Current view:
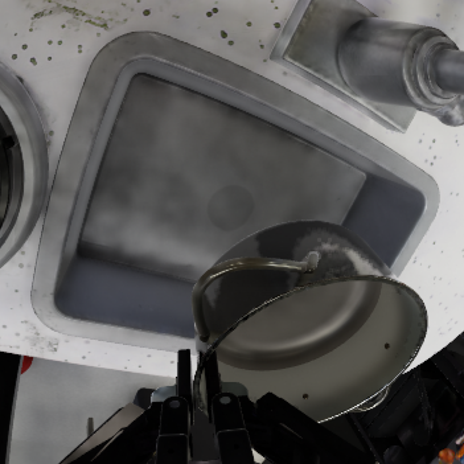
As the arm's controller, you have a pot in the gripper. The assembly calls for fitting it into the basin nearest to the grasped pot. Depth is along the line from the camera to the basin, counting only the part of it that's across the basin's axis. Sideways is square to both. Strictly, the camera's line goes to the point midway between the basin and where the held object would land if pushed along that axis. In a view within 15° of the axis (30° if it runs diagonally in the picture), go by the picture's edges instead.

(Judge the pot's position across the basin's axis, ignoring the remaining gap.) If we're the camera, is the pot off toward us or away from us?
away from us
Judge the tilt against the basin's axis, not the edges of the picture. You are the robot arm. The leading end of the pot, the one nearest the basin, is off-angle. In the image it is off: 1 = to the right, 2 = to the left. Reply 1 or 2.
1
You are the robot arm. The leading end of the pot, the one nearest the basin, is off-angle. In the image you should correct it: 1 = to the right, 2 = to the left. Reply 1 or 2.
2
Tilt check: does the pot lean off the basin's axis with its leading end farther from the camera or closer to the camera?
closer
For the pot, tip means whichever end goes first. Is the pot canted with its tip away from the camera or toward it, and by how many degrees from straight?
Tip toward the camera, 4°
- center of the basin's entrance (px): [259, 246]
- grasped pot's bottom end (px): [285, 293]
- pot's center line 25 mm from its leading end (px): [297, 322]
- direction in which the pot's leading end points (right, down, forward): [-0.19, -0.71, 0.68]
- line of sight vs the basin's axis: 34°
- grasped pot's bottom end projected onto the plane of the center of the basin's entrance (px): [274, 276]
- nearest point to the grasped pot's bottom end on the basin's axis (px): [271, 262]
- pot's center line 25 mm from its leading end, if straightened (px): [301, 317]
